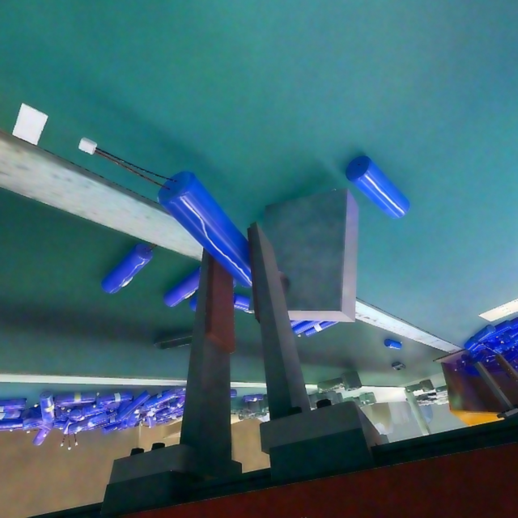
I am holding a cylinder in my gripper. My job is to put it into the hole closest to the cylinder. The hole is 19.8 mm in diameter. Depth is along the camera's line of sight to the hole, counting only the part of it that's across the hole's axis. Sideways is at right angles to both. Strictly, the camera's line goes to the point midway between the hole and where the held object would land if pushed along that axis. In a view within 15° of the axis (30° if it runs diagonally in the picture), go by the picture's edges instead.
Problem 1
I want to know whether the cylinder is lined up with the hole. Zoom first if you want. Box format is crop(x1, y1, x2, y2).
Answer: crop(150, 150, 370, 370)
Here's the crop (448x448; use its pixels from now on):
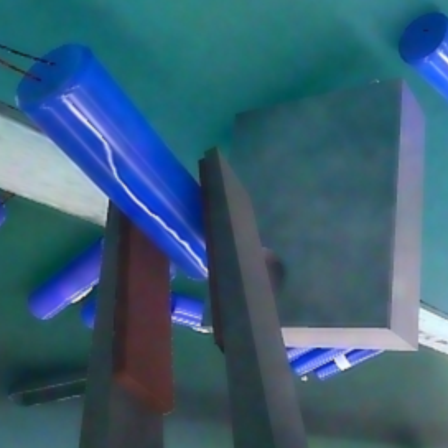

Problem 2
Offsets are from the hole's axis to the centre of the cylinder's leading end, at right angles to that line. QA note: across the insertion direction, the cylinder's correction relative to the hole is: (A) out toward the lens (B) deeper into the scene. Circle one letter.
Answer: B

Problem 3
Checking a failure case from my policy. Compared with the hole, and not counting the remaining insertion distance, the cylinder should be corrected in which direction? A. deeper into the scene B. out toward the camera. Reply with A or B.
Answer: A

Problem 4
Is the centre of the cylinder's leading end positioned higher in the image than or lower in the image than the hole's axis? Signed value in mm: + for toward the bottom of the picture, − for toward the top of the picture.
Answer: 0.8

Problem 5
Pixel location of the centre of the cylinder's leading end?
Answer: (210, 253)

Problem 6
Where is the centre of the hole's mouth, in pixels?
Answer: (255, 277)

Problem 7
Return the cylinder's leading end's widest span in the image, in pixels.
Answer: 66

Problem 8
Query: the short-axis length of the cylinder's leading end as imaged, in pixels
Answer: 47

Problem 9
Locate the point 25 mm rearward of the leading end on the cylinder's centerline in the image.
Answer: (162, 199)

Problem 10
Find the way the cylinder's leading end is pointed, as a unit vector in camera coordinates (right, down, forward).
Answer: [0.46, 0.56, 0.69]

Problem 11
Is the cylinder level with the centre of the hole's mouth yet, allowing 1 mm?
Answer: no

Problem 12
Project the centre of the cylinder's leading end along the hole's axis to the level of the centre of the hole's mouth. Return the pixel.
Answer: (259, 283)
